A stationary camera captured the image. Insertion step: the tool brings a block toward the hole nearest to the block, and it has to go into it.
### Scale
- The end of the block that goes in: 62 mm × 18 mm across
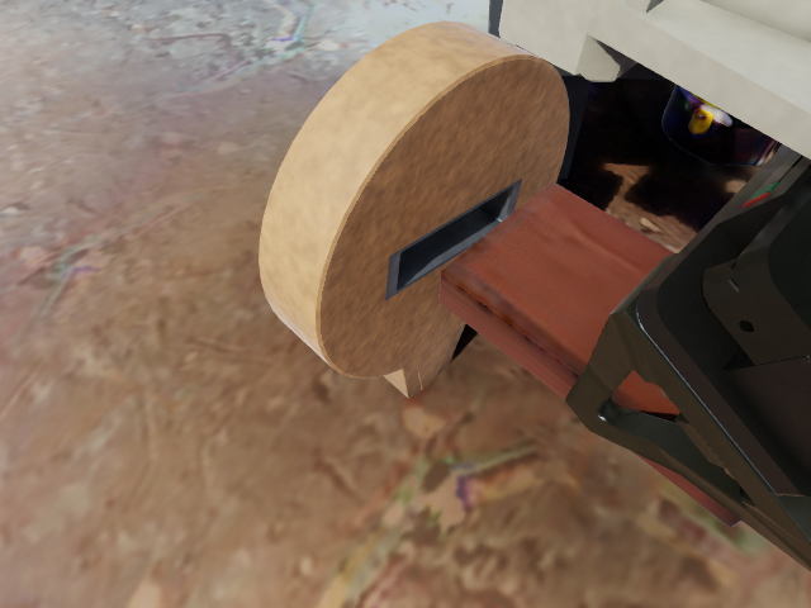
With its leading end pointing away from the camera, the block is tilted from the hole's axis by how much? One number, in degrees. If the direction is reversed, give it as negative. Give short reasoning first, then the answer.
Leading end at [496, 240]
30 mm back along its center line: [562, 284]
If it were straight, that would be at [562, 284]
The difference has a component of 0.3 px further from the camera
At about 0.81 px/mm, that's 0.3 / 0.81 = 0.4 mm
Its back end leans asin(0.4 / 30) = 1° that way, so its leading end points nearer to the camera
So: -1
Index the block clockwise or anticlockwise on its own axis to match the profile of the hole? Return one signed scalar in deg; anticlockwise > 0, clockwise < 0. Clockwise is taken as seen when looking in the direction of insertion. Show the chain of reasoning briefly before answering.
Across its leading end, its midline runs from [438, 287] to [548, 197]
Matched to the hole, that would run from [439, 277] to [545, 207]
So it's rolled about 10° anticlockwise
So: -10
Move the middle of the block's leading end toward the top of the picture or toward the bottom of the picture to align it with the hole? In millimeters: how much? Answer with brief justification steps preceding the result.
Leading end at [496, 240], hole at [457, 236]
Gap along the axis ≈ 13.6 mm
Pushed straight in, it lands at [469, 221]
Its miss has a component of 18.7 px toward the top of the picture
Scale that way ≈ 2.67 px/mm
Offset = 18.7 / 2.67 = 7.0 mm
So: down, 7.0 mm
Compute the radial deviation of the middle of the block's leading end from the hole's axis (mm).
7.1 mm
